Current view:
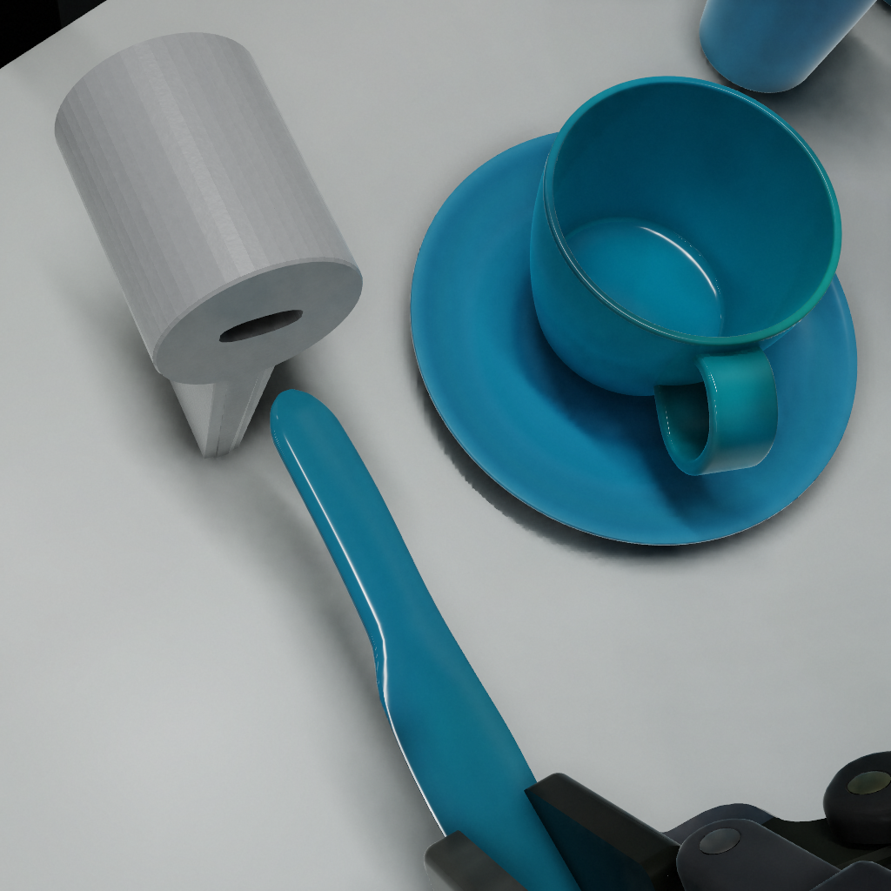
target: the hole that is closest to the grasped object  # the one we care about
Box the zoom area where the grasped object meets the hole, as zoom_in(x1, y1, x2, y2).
zoom_in(70, 180, 520, 630)
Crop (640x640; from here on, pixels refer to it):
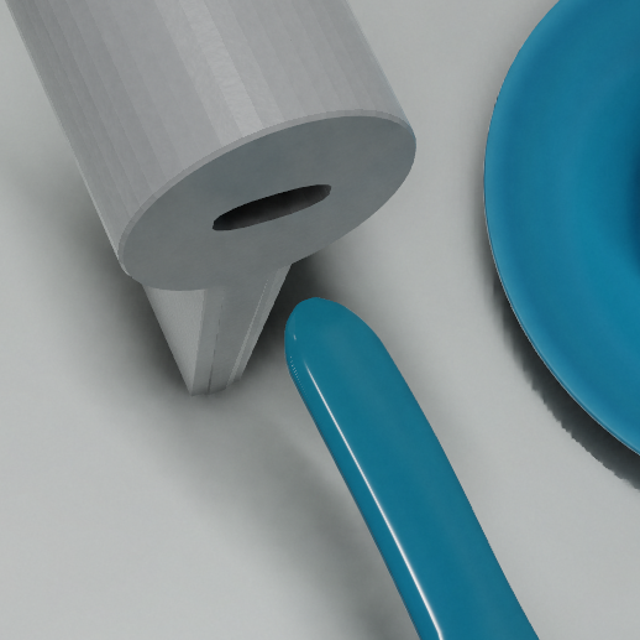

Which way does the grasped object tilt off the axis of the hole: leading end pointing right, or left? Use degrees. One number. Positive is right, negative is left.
-2

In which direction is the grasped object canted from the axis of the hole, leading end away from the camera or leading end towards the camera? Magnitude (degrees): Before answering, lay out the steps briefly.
Leading end at (307, 303)
30 mm back along its center line: (418, 520)
If it were straight, that would be at (413, 529)
The difference has a component of 4.7 px towards the camera
At about 2.02 px/mm, that's 4.7 / 2.02 = 2.3 mm
Its rear end leans asin(2.3 / 30) = 4° that way, so its leading end points away from the camera
So: 4 degrees away

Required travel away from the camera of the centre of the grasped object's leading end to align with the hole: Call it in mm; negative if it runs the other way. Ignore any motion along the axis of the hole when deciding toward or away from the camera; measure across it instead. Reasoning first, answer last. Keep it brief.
Leading end at (307, 303), hole at (272, 207)
Gap along the axis ≈ 10.5 mm
Pushed straight in, it lands at (272, 227)
Its miss has a component of 18.1 px away from the camera
Scale that way ≈ 3.42 px/mm
Offset = 18.1 / 3.42 = 5.3 mm
So: -5.3
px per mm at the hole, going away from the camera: 3.5
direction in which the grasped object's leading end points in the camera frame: [-0.46, -0.82, 0.34]
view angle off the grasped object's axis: 65 degrees
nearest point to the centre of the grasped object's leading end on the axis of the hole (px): (308, 284)
